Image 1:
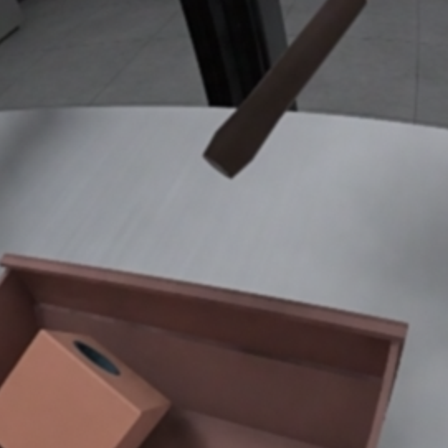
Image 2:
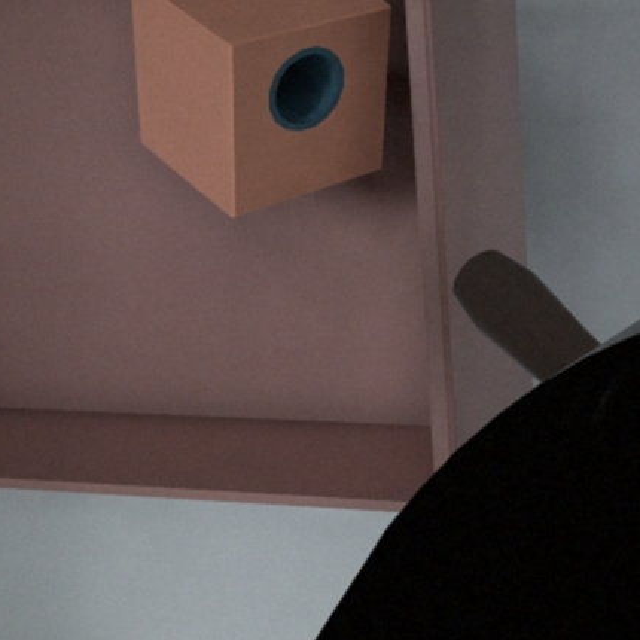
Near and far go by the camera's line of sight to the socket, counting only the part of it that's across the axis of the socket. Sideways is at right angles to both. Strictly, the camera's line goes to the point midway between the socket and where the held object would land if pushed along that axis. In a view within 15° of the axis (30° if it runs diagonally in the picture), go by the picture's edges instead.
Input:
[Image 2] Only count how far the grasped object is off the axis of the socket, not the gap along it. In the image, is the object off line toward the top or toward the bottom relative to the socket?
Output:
Toward the bottom
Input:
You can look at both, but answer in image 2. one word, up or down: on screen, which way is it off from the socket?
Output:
down
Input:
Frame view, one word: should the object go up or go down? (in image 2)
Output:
up
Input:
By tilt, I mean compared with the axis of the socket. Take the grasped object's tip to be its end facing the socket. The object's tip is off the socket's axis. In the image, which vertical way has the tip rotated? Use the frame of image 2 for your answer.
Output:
Up
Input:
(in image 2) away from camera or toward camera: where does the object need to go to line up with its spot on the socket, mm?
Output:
away from camera, 6 mm
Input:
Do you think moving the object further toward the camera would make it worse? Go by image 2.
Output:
Yes
